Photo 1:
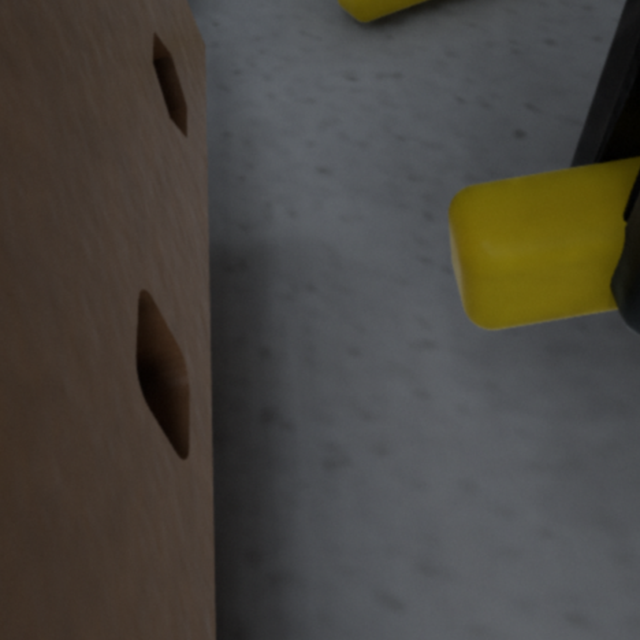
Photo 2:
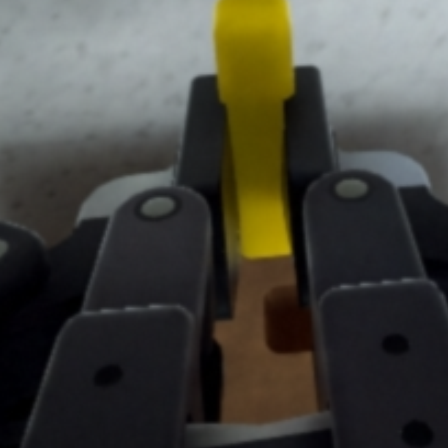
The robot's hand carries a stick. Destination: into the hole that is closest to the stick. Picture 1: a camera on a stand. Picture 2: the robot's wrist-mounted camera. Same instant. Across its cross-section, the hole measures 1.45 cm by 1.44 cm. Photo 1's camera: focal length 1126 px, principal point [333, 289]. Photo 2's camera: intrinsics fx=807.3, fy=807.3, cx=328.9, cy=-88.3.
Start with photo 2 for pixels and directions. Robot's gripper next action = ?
Swing the stick's rear end 7° closer to the camera, pivoting on its leading end. Move the stick 5 mm right. Then guide it straight in.
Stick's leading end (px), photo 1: [455, 262]
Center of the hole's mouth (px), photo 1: [164, 374]
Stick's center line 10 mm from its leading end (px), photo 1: [555, 245]
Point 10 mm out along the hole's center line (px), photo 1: [260, 350]
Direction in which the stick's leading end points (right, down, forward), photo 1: [-0.99, 0.17, 0.02]
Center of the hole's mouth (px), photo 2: [298, 317]
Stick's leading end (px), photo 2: [268, 236]
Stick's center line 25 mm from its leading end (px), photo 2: [261, 137]
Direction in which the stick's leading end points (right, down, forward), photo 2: [0.02, 0.88, 0.48]
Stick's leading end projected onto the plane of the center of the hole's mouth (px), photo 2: [273, 320]
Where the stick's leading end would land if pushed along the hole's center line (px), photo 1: [164, 335]

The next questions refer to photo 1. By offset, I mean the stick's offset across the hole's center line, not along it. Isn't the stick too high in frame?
Yes

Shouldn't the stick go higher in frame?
No
